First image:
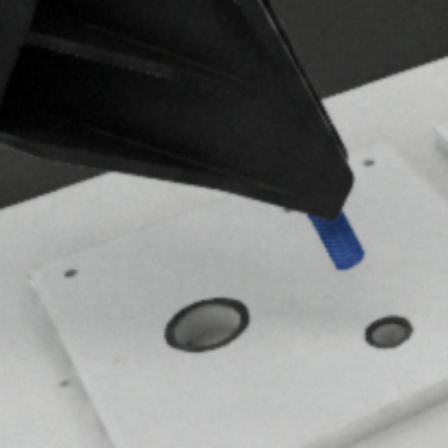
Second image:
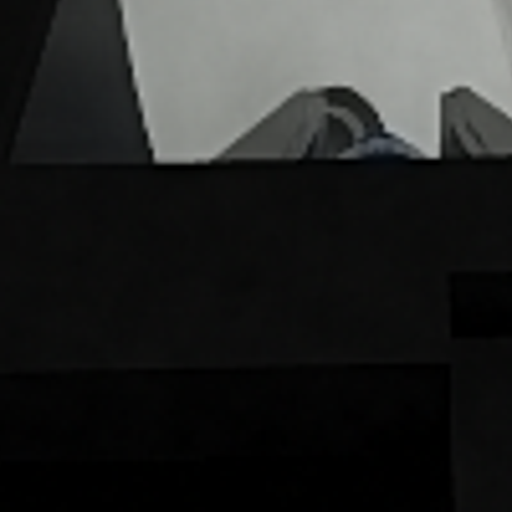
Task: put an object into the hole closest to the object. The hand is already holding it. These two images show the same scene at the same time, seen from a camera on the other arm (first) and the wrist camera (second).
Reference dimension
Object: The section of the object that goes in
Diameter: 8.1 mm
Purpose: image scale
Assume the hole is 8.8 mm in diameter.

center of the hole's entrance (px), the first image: [388, 332]
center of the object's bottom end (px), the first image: [350, 260]
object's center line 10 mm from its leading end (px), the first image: [333, 227]
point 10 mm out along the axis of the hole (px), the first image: [381, 303]
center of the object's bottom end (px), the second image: [382, 176]
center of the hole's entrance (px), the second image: [333, 145]
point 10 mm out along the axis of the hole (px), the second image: [346, 137]
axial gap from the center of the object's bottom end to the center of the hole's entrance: 26.2 mm
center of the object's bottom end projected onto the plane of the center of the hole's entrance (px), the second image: [343, 193]
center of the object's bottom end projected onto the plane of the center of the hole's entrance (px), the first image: [370, 339]
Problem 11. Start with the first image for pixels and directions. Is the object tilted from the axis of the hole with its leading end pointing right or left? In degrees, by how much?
11.8 degrees right
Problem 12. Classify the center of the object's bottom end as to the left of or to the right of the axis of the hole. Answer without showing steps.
left
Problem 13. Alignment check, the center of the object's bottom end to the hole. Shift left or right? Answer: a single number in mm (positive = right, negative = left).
5.0
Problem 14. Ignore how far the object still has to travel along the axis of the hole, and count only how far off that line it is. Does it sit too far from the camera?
No.
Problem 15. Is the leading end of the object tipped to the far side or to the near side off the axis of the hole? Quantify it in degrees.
10.0 degrees to the near side
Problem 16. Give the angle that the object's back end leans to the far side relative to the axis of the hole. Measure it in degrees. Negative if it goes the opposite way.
10.0
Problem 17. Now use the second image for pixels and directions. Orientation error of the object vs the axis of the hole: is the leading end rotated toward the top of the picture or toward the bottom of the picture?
up
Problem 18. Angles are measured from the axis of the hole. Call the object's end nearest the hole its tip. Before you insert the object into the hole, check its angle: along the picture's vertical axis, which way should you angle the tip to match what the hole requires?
Down
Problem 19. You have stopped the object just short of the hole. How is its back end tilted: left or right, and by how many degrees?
Left, 9.5°
